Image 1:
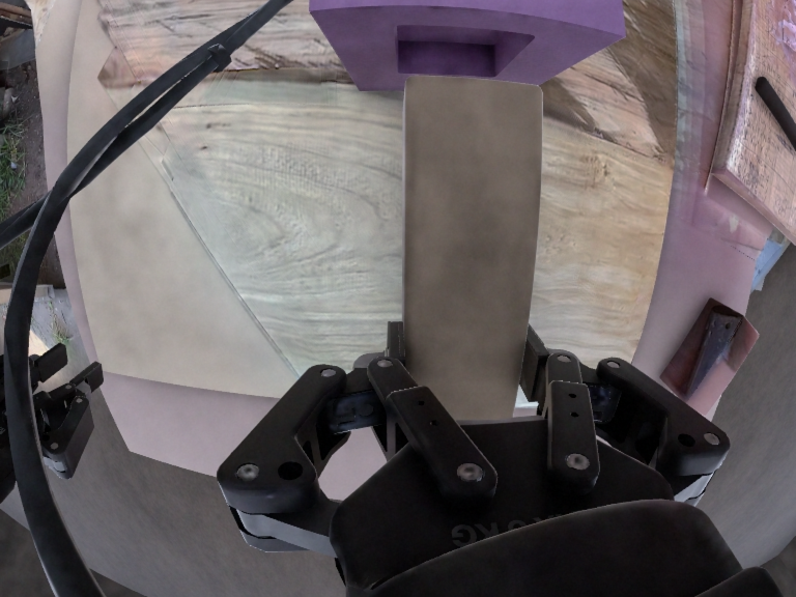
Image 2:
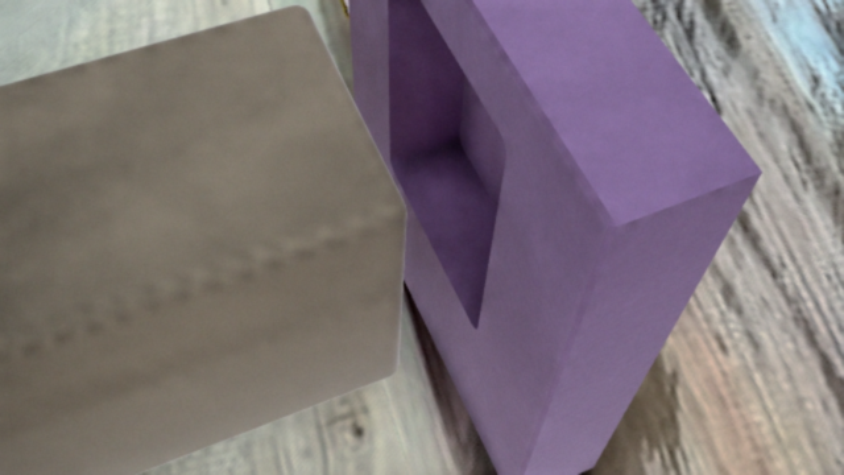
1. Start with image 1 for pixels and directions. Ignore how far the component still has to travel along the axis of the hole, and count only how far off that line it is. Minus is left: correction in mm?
-2.6 mm
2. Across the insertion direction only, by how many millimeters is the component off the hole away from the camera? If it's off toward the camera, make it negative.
+2.7 mm
